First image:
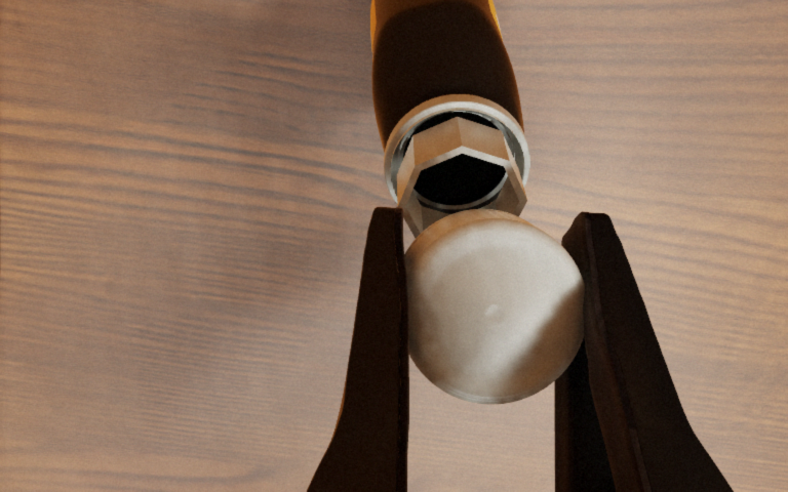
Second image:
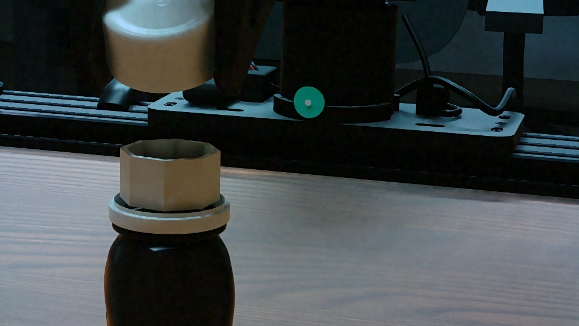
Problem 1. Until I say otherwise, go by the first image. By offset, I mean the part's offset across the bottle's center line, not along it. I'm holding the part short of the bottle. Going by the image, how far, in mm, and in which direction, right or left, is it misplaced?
0.7 mm, right
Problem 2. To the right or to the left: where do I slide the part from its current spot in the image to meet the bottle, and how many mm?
To the left, 0.7 mm
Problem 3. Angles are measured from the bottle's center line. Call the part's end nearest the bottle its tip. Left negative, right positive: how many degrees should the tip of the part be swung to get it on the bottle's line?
6°
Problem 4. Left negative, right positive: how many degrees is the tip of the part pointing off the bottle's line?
-6°
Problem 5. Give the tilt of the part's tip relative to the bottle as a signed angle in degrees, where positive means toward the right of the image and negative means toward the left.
-6°
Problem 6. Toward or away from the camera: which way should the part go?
Toward the camera
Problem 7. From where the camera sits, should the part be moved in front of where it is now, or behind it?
in front
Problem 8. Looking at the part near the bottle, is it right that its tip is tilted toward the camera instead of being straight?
No
